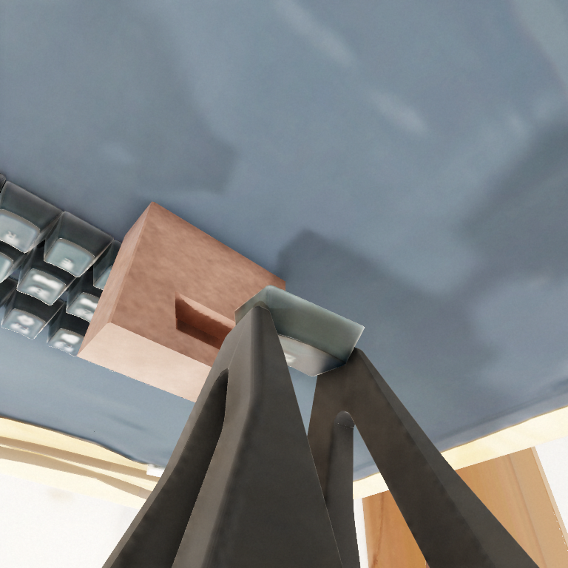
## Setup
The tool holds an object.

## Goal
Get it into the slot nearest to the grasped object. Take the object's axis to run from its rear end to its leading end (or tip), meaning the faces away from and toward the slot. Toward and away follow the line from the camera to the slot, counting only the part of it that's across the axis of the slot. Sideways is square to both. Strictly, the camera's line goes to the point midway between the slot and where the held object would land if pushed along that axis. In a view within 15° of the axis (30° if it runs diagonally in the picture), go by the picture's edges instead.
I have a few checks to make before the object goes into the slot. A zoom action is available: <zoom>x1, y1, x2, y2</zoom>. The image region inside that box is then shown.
<zoom>120, 260, 400, 540</zoom>
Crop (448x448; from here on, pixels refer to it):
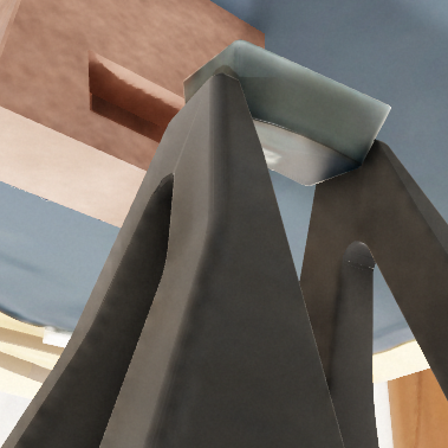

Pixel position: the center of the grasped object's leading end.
(251,139)

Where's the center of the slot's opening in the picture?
(152,110)

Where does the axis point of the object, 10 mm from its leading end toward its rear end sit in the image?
(286,118)

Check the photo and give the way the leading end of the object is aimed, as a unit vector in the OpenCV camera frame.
[-0.53, 0.42, 0.73]

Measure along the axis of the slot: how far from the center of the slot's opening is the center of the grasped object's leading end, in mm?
22.3 mm

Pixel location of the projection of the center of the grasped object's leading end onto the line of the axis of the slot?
(226,50)

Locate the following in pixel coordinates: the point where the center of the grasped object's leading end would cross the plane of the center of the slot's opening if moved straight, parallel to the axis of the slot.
(170,194)

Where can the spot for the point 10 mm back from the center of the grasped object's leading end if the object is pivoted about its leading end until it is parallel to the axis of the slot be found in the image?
(294,110)

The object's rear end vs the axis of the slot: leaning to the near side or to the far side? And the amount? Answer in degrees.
13° to the near side

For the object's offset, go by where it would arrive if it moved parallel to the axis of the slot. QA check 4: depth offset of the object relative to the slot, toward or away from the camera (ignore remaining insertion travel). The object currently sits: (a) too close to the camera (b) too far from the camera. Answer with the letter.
a

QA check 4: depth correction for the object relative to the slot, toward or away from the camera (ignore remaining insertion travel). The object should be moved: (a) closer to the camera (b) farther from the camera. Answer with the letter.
b
